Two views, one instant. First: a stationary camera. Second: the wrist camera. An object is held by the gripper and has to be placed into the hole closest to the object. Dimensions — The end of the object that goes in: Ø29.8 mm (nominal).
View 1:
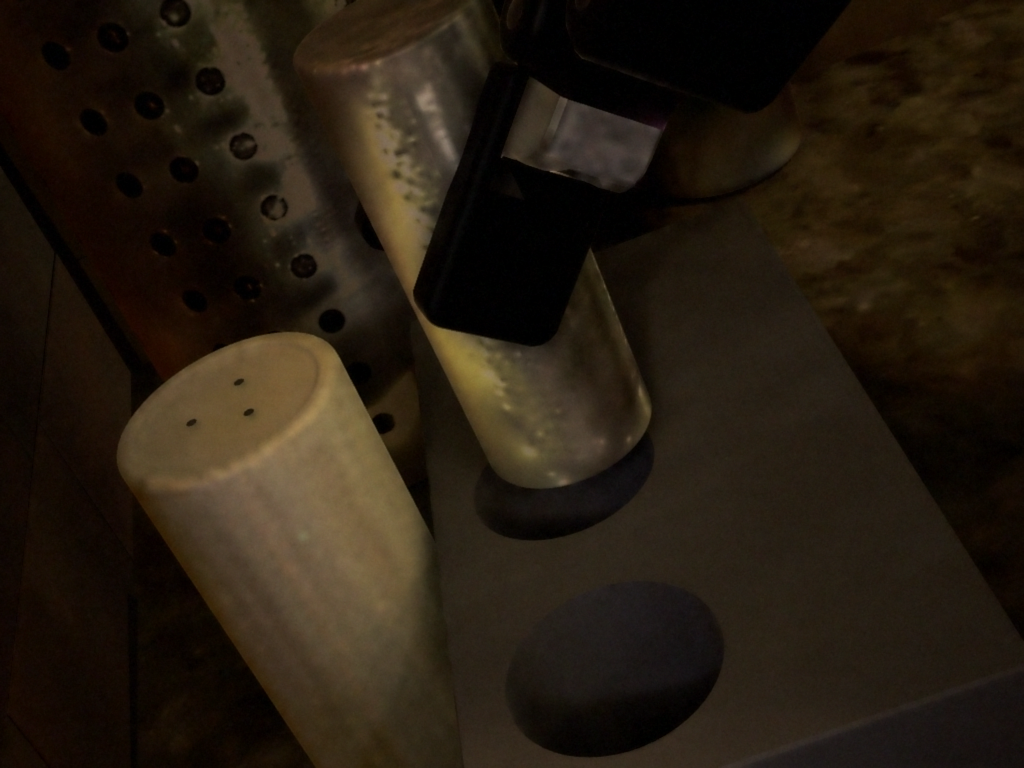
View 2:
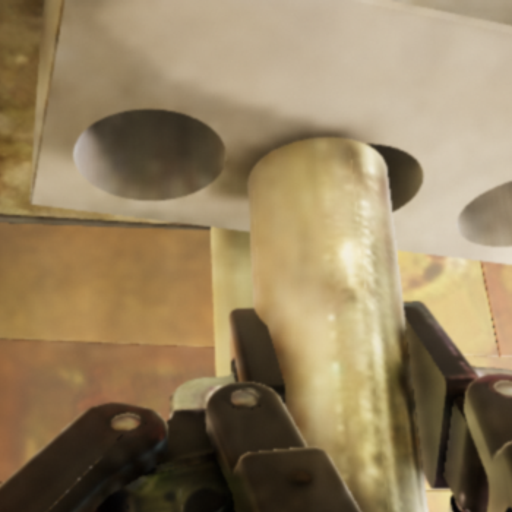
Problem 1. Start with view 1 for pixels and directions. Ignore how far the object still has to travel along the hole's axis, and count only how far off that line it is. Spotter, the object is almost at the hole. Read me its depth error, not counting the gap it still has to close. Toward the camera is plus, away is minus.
-9 mm

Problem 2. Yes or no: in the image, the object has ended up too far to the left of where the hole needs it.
No
